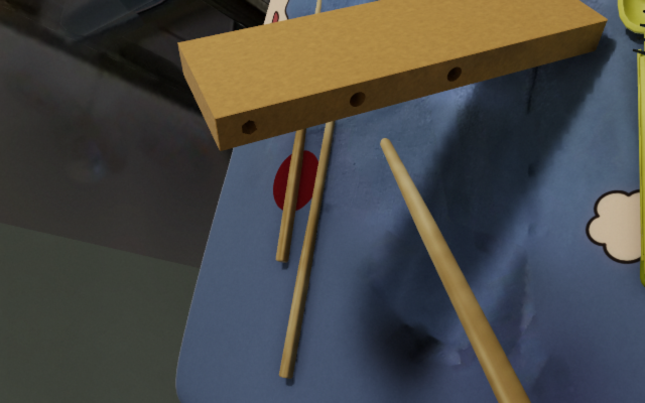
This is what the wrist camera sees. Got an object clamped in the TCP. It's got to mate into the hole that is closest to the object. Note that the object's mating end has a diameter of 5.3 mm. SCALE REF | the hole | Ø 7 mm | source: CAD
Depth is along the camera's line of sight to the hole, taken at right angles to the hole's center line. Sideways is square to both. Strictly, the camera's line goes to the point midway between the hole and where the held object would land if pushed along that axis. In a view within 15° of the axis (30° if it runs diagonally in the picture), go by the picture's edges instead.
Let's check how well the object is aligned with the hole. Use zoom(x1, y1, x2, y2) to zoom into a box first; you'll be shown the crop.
zoom(300, 70, 430, 200)
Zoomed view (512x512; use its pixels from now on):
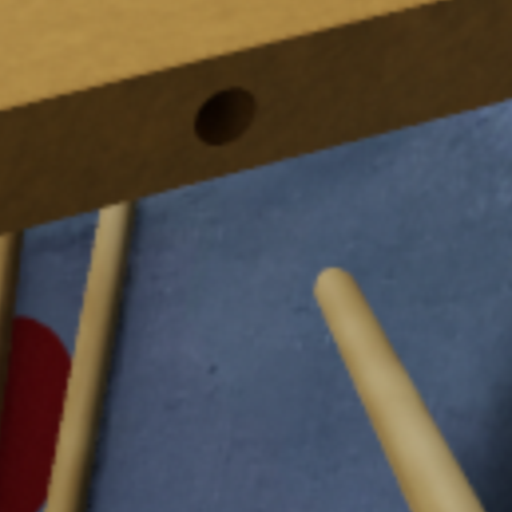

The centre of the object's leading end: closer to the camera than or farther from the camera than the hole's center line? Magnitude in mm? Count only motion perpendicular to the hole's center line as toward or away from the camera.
5 mm closer

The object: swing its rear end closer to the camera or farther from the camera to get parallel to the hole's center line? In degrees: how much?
15° farther

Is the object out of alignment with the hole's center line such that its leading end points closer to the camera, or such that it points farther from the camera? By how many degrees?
15° farther

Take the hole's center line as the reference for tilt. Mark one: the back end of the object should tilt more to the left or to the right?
right

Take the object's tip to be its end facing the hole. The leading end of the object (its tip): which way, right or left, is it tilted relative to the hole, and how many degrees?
Right, 6°

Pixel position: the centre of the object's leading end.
(331, 280)

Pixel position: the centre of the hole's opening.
(225, 116)

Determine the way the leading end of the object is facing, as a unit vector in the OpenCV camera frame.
[-0.17, -0.59, 0.79]

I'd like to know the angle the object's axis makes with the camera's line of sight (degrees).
35

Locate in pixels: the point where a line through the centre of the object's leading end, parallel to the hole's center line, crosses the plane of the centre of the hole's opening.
(190, 100)
